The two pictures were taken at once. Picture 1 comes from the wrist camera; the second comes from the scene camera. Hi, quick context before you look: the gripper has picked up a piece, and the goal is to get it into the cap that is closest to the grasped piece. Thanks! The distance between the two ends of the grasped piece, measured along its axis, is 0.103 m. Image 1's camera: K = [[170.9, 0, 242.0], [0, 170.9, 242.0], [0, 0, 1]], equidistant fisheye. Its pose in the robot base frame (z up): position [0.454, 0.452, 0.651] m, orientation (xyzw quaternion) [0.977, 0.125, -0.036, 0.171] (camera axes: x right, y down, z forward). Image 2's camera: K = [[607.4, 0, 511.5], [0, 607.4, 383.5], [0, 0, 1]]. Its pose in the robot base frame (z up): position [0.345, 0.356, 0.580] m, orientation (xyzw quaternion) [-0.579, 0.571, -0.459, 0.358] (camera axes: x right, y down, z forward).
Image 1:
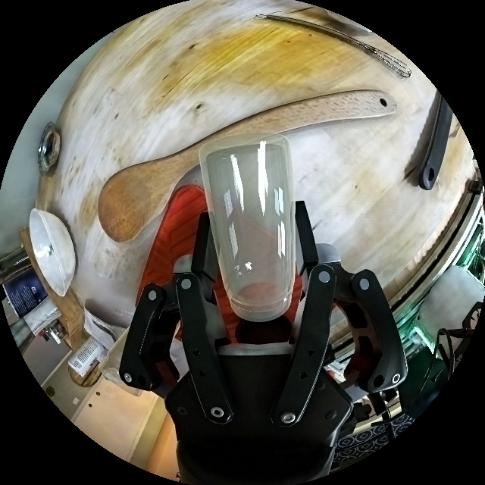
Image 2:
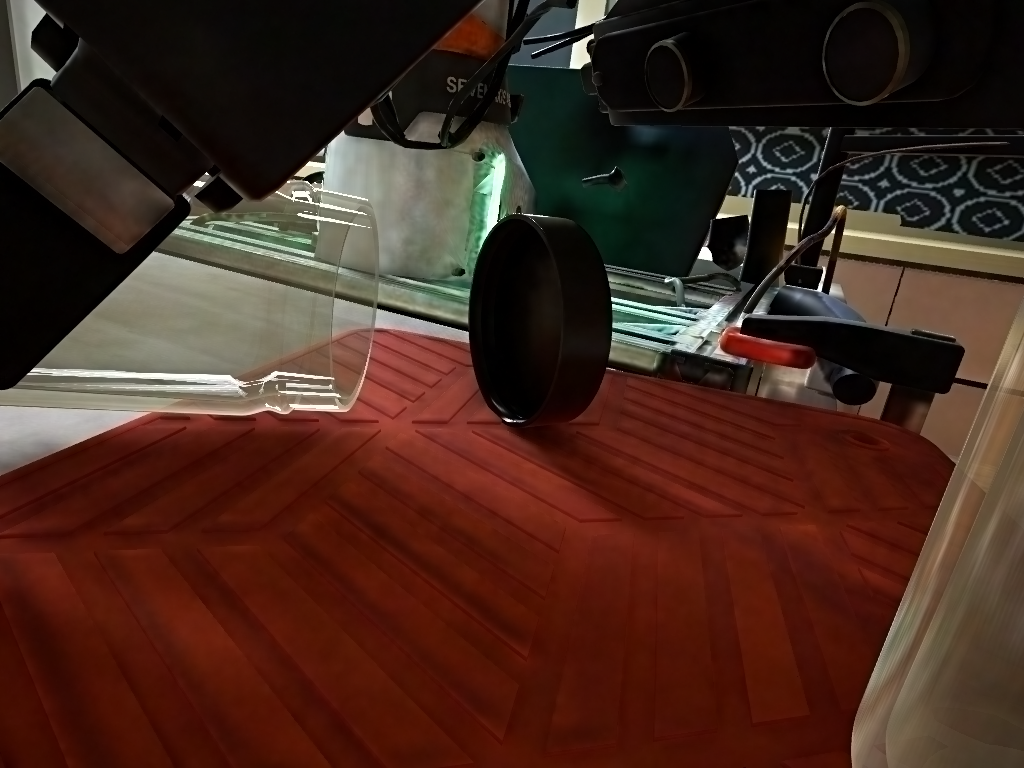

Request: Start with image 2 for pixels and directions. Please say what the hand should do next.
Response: Tilt the piece's tail end 6.8 degrees down in the image, pivoting on its leading end. Shift the piece 3.5 mm down in the image. Then slide it straight in.
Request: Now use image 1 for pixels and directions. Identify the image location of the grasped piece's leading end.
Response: (260, 298)
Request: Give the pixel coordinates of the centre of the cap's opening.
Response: (263, 329)
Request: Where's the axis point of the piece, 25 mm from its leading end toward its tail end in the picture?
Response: (258, 271)
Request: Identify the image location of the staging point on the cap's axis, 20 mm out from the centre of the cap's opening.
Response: (261, 312)
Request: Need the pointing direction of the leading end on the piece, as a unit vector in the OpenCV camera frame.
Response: [0.12, 0.90, 0.41]
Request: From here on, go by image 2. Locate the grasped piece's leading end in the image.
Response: (351, 306)
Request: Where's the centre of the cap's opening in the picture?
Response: (508, 322)
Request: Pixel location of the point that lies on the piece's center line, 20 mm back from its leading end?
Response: (248, 293)
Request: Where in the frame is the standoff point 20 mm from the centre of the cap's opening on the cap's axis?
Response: (429, 322)
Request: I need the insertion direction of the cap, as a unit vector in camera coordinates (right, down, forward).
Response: [0.89, -0.05, 0.45]
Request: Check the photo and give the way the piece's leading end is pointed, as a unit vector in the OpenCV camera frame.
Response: [0.89, 0.07, 0.46]
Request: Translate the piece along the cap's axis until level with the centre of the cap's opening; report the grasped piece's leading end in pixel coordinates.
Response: (509, 308)
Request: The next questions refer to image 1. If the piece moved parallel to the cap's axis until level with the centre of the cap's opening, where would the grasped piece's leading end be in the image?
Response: (264, 332)
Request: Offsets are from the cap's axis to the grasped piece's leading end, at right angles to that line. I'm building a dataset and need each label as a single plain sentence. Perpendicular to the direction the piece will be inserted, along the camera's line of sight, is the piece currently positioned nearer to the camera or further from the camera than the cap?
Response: It is positioned nearer to the camera.
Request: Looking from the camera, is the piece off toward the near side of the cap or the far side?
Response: Near side
